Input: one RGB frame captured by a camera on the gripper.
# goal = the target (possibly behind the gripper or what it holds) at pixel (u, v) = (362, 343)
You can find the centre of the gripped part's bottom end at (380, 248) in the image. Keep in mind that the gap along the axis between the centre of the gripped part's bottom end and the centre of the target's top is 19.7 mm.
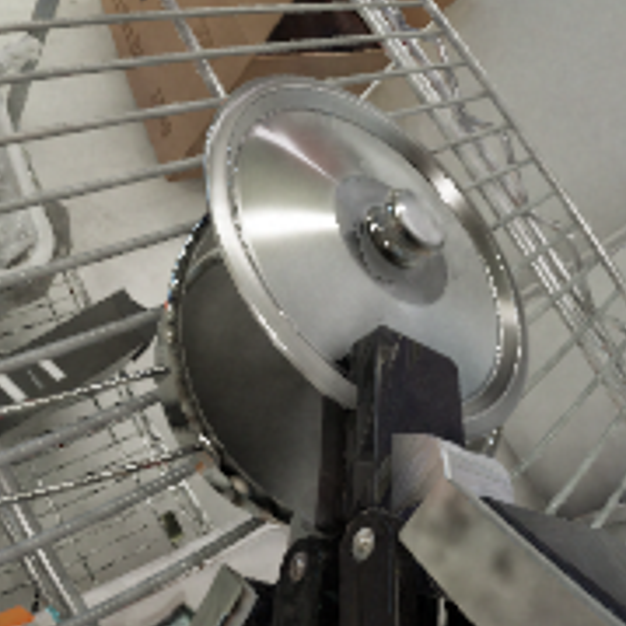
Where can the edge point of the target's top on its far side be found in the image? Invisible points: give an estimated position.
(462, 266)
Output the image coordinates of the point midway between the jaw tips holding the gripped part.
(391, 361)
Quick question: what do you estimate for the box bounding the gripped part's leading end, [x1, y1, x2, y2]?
[223, 105, 501, 419]
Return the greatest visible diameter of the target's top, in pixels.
394
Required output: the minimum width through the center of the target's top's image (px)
309
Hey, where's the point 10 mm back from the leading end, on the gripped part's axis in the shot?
(410, 225)
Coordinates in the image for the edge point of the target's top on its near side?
(208, 449)
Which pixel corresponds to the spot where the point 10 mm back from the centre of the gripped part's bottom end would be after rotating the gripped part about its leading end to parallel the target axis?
(406, 228)
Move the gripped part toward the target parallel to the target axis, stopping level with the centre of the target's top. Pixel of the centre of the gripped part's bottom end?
(335, 282)
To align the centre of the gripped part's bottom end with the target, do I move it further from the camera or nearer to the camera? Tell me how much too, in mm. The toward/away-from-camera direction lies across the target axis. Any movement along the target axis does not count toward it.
4.3 mm nearer
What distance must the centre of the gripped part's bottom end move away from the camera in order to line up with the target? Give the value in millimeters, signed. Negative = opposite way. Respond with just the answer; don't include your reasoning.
-4.3
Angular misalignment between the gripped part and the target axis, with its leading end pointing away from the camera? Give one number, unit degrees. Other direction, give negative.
-10.5
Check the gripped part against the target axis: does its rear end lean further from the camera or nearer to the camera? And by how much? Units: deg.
10.5 deg further
